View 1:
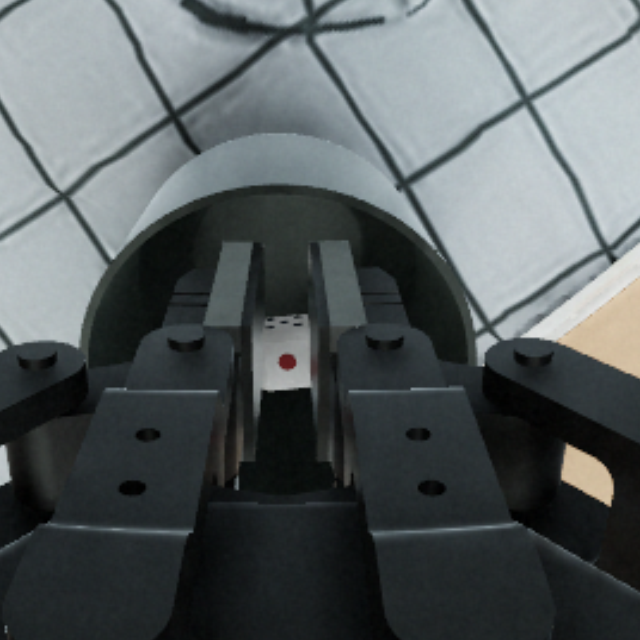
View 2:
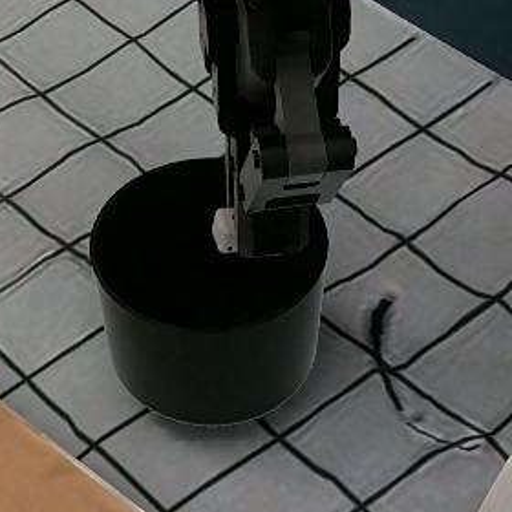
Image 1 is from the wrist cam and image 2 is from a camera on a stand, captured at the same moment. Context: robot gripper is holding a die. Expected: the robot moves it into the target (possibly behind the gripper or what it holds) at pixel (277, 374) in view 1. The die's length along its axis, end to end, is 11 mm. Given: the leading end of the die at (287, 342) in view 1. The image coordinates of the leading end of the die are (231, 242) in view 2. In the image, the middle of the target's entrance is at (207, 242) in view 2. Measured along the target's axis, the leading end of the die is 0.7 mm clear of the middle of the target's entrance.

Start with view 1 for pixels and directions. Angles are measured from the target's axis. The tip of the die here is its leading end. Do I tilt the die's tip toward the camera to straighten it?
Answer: Yes.
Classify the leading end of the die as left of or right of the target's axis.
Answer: right
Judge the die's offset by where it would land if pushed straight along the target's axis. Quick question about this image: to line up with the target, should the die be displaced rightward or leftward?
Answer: It should be displaced leftward.
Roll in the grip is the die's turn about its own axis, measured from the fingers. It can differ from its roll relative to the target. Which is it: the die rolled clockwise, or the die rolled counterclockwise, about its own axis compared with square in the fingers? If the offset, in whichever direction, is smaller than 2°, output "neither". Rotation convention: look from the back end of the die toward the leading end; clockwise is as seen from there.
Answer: counterclockwise
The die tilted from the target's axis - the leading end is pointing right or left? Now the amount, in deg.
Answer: 1.0° right
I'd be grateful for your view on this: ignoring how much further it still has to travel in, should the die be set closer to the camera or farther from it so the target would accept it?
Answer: farther
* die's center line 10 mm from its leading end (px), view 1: (287, 359)
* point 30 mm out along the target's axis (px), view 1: (277, 464)
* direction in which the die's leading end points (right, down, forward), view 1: [0.06, -0.05, 1.00]
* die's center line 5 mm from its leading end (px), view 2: (233, 231)
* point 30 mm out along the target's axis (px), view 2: (205, 176)
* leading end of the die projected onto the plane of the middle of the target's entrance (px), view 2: (231, 243)
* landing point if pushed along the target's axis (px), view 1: (287, 340)
